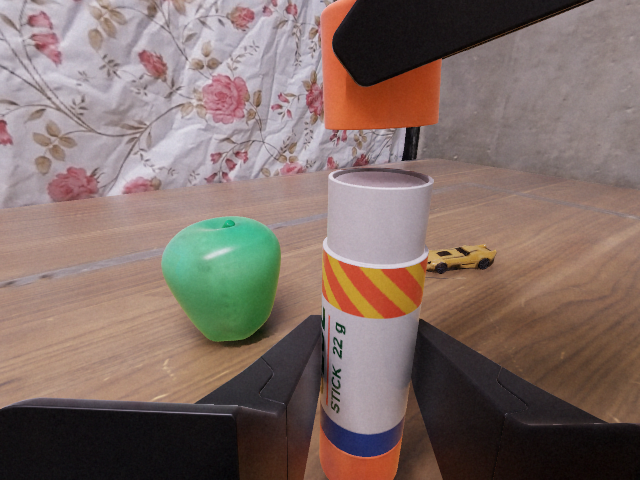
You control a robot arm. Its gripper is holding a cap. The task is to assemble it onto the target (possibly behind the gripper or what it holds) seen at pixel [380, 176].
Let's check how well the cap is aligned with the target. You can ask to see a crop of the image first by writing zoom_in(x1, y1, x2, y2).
zoom_in(290, 0, 500, 210)
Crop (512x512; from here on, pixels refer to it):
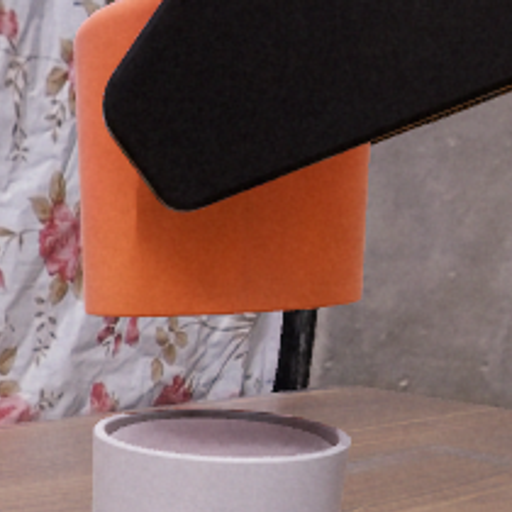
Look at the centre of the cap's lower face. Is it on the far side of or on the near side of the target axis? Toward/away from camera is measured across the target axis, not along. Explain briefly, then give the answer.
Bottom at (219, 305), target at (219, 429)
Gap along the axis ≈ 11.0 mm
Pushed straight on, it lands at (210, 415)
Its miss has a component of 14.0 px to the far side
Scale that way ≈ 1.82 px/mm
Offset = 14.0 / 1.82 = 7.7 mm
Final answer: far side
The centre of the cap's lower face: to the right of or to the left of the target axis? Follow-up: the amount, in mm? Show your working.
Bottom at (219, 305), target at (219, 429)
Gap along the axis ≈ 11.0 mm
Pushed straight on, it lands at (210, 415)
Its miss has a component of 10.2 px left
Scale that way ≈ 9.93 px/mm
Offset = 10.2 / 9.93 = 1.0 mm
Final answer: left, 1.0 mm
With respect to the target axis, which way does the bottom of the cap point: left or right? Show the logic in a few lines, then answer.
Bottom at (219, 305)
10 mm back along its center line: (219, 197)
If it were straight, that would be at (227, 197)
The difference has a component of 7.5 px left
At about 10.44 px/mm, that's 7.5 / 10.44 = 0.7 mm
Its top leans asin(0.7 / 10) = 4° that way, so its bottom points right
Final answer: right
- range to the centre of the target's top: 8.4 cm
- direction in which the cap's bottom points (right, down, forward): [0.06, 0.93, 0.36]
